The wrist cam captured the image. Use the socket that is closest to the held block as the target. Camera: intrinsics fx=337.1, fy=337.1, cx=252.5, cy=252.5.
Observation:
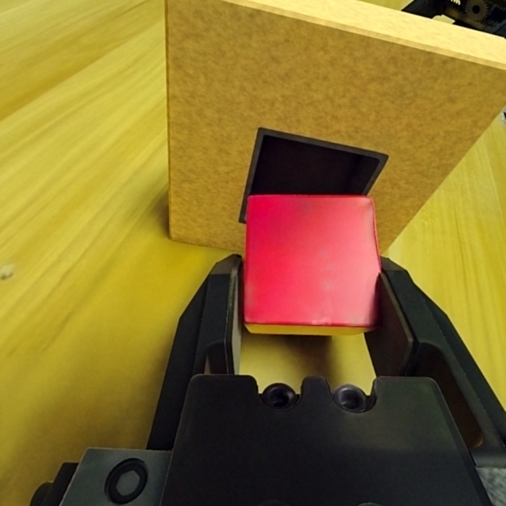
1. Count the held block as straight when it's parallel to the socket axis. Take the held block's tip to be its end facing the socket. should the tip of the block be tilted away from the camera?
yes
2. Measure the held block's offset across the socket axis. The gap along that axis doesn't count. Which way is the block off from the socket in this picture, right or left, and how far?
Left, 1 mm
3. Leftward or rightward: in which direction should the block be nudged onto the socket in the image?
Rightward
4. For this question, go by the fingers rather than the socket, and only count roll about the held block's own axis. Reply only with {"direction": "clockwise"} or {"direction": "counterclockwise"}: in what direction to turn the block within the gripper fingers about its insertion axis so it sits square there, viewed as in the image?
{"direction": "counterclockwise"}
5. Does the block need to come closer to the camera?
Yes.
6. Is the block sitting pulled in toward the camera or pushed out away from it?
Pushed out away from the camera, 4 mm.
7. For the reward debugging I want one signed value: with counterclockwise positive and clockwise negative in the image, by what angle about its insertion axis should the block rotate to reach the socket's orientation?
-11°
